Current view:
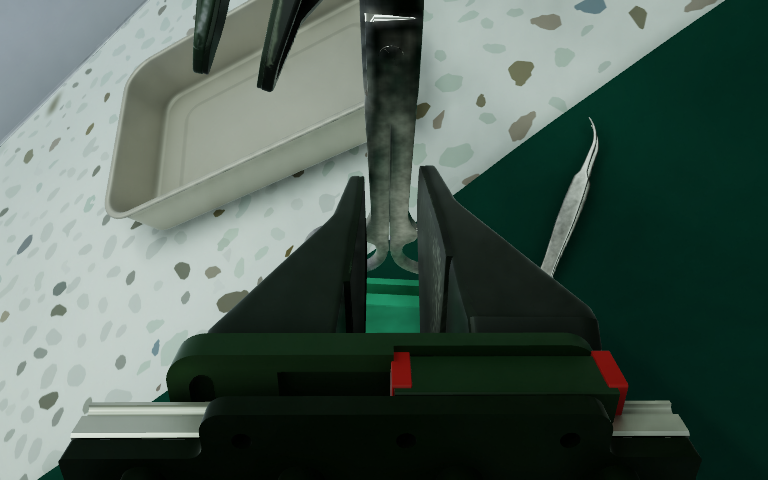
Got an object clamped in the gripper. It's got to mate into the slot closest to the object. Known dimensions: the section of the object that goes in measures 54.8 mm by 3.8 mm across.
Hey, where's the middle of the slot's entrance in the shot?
[394, 289]
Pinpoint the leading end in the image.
[389, 272]
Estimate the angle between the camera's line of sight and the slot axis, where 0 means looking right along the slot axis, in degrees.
39
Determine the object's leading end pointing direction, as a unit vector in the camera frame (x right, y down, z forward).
[0.01, 0.55, 0.84]
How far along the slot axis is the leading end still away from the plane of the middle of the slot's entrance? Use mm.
11.2 mm
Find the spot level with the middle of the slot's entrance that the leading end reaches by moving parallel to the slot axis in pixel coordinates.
[387, 292]
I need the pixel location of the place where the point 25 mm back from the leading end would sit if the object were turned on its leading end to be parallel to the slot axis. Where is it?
[394, 219]
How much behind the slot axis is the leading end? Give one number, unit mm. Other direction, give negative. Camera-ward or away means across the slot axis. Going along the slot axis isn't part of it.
-1.7
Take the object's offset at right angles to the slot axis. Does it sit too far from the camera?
No.
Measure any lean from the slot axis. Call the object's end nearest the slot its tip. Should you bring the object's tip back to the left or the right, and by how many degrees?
The left, 2°
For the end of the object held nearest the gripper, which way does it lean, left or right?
left
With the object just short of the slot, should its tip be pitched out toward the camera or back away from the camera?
Out toward the camera
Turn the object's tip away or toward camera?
toward
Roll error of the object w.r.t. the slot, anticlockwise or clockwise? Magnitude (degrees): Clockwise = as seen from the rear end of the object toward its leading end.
1° anticlockwise
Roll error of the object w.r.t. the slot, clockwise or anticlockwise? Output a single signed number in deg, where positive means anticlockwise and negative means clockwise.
1
